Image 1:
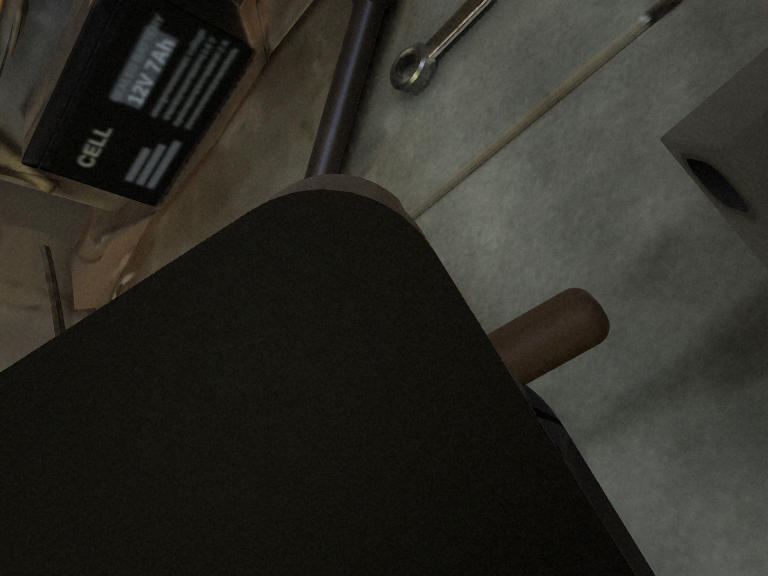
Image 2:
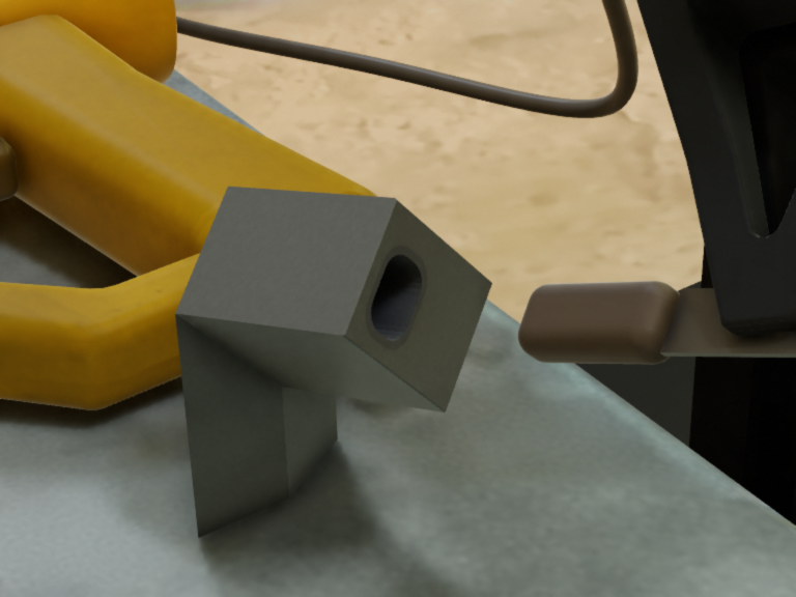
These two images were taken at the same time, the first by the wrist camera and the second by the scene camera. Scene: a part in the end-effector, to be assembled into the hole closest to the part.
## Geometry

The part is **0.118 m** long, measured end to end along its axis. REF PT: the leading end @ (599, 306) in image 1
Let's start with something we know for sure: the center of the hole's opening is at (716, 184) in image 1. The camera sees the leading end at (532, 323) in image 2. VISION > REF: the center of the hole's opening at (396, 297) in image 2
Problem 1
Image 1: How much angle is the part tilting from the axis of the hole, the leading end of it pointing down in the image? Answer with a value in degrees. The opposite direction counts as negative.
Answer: +10
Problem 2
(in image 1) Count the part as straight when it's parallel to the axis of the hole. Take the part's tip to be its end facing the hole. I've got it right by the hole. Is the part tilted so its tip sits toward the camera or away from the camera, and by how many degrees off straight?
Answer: Tip away from the camera, 5°
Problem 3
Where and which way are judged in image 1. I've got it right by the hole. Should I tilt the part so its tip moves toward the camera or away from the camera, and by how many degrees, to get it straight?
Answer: Tip toward the camera, 5°
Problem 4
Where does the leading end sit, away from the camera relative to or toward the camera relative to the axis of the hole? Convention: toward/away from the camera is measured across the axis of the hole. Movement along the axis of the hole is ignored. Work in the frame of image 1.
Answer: away
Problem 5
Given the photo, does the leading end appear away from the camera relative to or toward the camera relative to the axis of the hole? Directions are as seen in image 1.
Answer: away
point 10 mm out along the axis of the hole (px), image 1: (670, 222)
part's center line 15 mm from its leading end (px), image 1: (530, 345)
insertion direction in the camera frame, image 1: [0.73, -0.65, -0.22]
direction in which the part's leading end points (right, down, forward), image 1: [0.84, -0.51, -0.17]
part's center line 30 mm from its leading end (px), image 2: (658, 323)
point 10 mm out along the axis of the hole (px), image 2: (438, 302)
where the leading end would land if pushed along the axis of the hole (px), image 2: (408, 308)
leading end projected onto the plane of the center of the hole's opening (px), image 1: (729, 201)
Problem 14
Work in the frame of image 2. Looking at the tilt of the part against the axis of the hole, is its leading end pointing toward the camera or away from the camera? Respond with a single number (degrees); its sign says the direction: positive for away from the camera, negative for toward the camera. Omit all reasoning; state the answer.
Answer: +10
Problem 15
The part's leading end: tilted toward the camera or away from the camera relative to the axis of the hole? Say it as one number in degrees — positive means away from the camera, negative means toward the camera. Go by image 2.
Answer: +10
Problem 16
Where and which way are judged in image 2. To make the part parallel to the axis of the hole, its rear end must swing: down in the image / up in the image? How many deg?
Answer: down, 5 deg
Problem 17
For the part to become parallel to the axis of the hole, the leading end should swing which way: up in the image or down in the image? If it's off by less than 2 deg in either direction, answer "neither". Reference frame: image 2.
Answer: up
